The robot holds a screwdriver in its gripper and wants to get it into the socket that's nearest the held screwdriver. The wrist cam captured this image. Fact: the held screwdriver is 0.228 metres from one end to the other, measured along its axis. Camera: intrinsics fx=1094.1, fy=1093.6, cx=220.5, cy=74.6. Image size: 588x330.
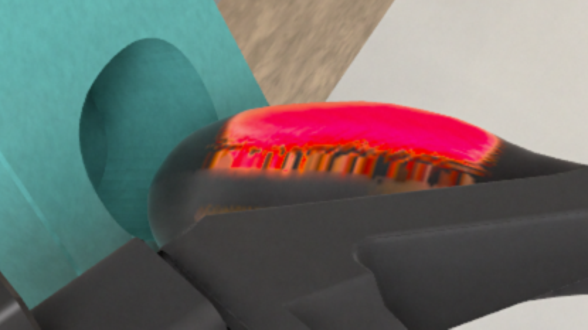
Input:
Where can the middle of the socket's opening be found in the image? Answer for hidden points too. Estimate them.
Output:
(155, 138)

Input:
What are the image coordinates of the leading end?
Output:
(173, 202)

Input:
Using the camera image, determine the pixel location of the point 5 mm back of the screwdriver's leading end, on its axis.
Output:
(199, 204)

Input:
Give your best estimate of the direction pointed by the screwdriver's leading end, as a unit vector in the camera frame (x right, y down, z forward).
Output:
[-0.83, 0.01, 0.55]

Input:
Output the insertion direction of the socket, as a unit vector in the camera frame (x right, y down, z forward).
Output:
[-0.76, 0.08, 0.65]

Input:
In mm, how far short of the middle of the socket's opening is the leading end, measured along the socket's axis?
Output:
4.6 mm

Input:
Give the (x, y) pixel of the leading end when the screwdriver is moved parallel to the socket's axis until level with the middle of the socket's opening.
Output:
(153, 202)

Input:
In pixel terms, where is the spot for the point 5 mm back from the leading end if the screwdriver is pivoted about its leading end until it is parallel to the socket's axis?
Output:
(196, 202)

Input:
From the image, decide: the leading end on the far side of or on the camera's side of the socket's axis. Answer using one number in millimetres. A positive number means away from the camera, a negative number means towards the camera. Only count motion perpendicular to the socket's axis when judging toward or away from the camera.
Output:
-0.7

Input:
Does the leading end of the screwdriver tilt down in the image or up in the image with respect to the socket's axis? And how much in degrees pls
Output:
3.9 deg up

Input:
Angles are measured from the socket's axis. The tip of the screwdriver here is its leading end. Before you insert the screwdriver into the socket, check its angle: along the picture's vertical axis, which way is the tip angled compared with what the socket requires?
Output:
Up

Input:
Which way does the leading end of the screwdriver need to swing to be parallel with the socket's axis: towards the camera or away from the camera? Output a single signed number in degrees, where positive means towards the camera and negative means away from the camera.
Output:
-7.0

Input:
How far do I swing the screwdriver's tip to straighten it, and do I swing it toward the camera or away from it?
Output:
7.0°, away from the camera

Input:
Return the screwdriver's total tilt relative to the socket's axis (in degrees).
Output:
8.0

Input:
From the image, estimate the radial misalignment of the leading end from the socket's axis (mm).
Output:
10.7
